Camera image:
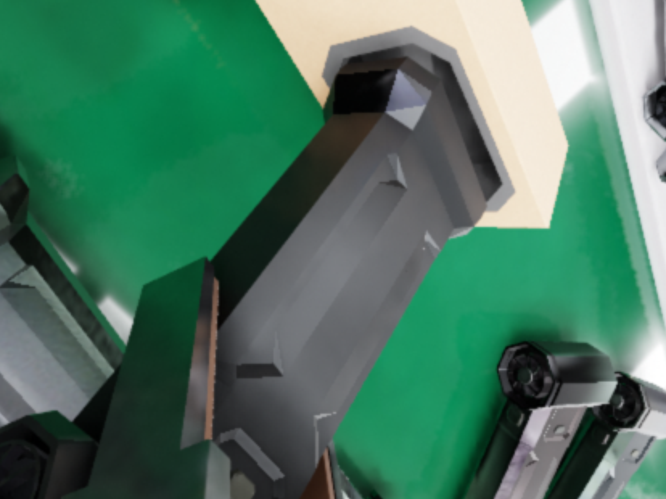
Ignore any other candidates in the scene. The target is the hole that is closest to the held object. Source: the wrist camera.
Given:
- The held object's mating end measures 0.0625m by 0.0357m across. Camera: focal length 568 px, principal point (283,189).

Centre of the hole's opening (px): (419,134)
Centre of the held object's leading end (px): (413,145)
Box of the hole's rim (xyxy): [337, 44, 498, 202]
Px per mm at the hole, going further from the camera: 2.2
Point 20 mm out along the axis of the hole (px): (398,181)
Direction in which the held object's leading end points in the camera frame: [0.55, -0.67, 0.49]
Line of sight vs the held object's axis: 49 degrees
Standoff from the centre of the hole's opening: 5.2 mm
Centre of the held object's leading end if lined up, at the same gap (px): (414,146)
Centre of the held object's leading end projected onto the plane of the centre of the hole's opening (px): (418,133)

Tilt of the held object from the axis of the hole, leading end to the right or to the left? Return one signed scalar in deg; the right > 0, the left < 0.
8

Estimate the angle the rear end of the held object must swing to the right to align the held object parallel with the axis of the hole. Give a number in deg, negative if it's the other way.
8

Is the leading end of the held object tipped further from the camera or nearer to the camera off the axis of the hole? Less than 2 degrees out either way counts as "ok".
ok
